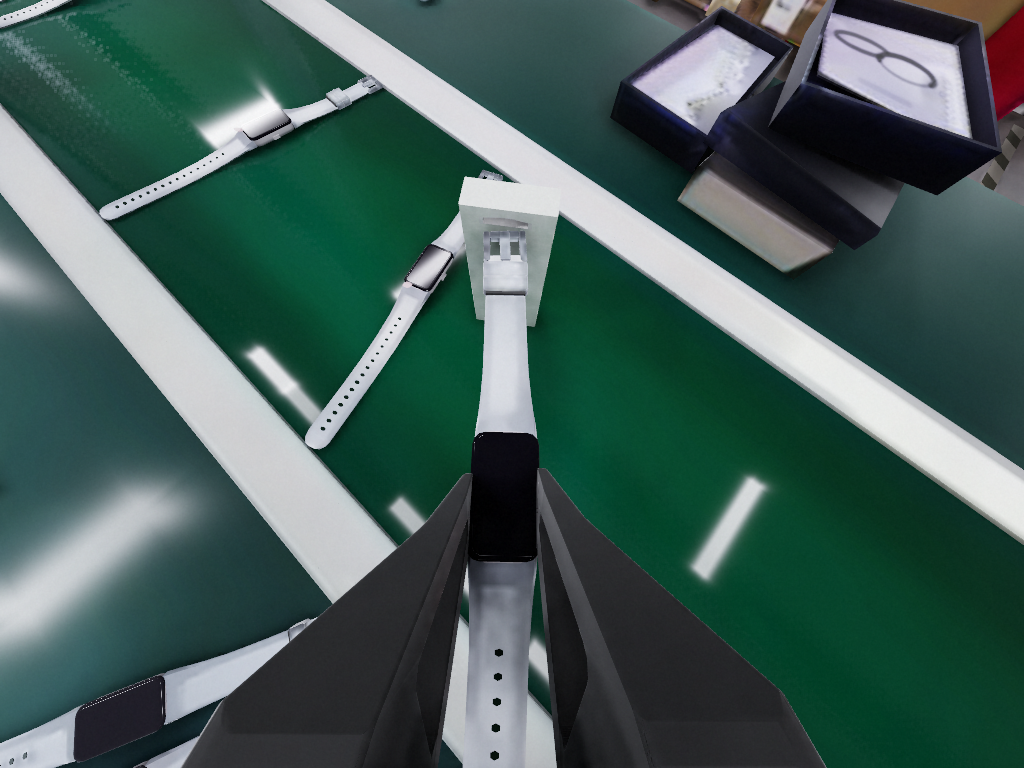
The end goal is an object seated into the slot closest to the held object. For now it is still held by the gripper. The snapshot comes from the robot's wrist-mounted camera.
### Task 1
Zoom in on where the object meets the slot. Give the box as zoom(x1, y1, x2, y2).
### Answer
zoom(420, 190, 630, 400)
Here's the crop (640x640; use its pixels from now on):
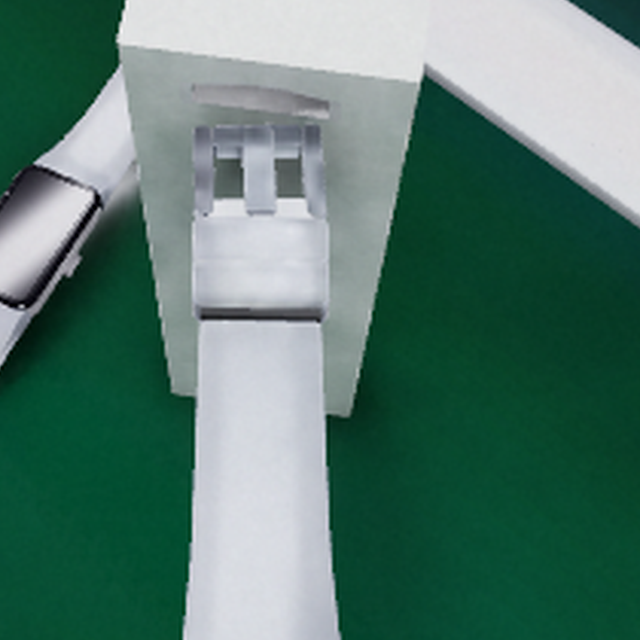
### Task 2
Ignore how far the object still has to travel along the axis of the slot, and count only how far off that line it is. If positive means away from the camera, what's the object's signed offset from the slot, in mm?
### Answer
+3.6 mm
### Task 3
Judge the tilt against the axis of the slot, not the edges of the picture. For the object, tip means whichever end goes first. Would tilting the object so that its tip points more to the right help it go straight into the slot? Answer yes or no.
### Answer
yes
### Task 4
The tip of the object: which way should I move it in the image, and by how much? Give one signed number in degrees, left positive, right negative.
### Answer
-7.0°
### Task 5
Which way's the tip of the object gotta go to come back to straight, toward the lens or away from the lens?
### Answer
Toward
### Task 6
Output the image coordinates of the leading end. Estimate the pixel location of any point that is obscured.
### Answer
(258, 125)
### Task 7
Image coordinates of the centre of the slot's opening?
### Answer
(260, 98)
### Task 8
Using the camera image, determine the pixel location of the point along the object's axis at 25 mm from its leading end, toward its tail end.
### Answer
(256, 256)
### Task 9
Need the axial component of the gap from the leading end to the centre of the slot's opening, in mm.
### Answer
1.9 mm
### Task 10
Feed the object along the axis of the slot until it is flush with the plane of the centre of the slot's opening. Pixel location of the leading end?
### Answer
(260, 116)
